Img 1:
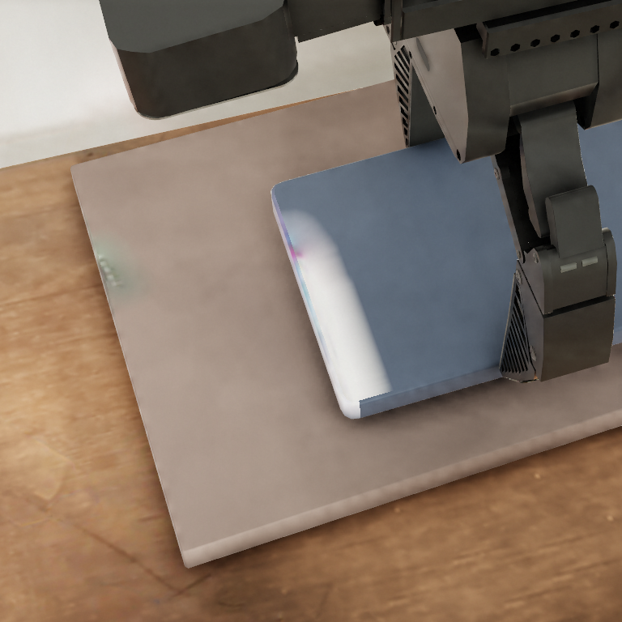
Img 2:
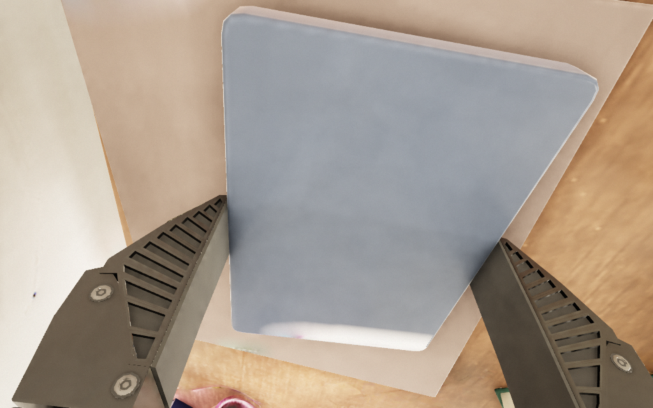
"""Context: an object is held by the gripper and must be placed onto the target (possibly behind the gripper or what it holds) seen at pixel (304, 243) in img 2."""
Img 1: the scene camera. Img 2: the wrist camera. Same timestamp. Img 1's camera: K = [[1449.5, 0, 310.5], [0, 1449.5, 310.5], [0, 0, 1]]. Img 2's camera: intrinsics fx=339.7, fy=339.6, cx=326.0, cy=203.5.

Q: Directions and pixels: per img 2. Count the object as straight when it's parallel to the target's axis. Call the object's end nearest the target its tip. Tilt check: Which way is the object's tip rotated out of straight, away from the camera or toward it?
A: The tip is rotated 3° toward the camera.

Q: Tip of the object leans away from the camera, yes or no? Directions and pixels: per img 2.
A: No

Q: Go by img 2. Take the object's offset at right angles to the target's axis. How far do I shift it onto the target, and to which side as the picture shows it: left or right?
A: 23 mm to the left

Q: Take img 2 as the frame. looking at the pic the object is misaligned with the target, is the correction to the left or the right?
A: to the left

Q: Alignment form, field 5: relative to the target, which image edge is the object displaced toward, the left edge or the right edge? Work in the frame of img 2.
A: Right edge

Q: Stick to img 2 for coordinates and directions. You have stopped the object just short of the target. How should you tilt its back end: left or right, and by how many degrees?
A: Left, 9°

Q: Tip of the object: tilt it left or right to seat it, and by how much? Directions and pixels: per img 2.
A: Right by 9°

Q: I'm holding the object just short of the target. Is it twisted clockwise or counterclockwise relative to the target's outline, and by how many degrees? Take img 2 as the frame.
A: Clockwise, 3 degrees.

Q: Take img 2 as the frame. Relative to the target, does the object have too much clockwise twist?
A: Yes.

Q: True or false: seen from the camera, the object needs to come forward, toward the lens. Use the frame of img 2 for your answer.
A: False

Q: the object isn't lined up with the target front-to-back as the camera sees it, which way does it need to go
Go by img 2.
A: back, away from the camera
